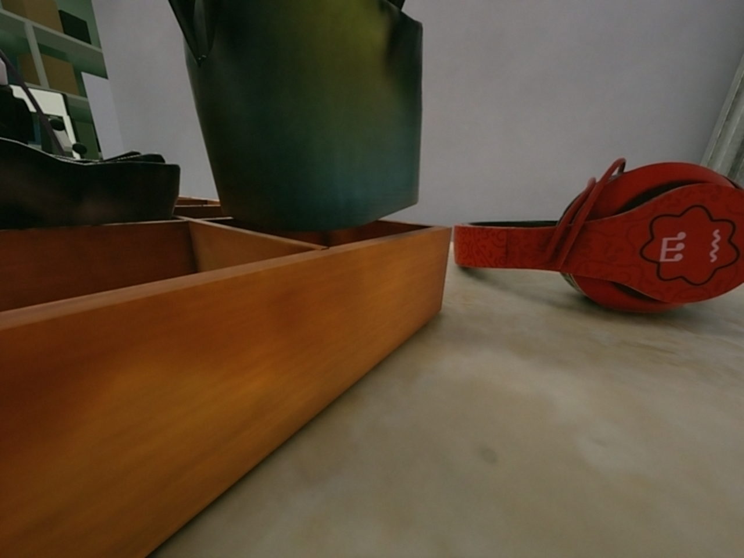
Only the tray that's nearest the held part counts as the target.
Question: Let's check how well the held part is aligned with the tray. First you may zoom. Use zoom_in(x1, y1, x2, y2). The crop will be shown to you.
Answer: zoom_in(140, 0, 540, 400)
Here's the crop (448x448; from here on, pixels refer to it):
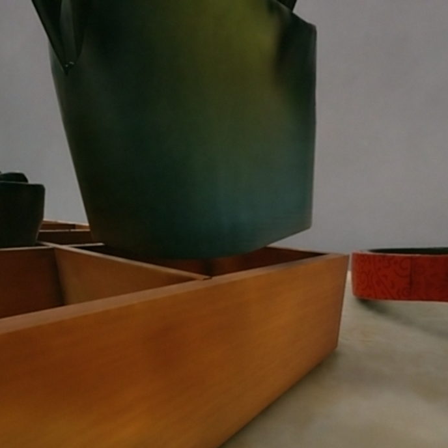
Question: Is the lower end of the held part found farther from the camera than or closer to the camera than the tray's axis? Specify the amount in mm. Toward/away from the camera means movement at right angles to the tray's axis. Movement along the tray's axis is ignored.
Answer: Unclear from this view: somewhere between 8.0 mm closer and 8.0 mm farther. A closer look or another angle would help.
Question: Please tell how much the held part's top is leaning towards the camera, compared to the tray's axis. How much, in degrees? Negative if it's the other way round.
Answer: 8
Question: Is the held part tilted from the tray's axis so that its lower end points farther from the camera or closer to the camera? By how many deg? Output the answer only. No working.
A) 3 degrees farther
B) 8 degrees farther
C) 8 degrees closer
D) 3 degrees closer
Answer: B
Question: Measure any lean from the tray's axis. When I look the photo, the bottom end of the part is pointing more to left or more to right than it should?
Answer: right
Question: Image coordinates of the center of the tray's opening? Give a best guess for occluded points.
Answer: (206, 250)
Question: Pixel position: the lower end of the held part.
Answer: (207, 229)
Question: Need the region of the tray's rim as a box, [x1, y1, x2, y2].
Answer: [63, 239, 330, 278]
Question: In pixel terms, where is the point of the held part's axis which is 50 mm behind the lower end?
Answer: (193, 87)
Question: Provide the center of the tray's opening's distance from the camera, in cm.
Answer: 13.7 cm
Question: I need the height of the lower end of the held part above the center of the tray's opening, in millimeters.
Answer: 9.0 mm
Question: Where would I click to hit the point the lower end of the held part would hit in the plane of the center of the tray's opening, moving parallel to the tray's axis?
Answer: (207, 250)
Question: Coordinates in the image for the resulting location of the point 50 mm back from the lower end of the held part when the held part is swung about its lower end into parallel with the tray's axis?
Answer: (205, 93)
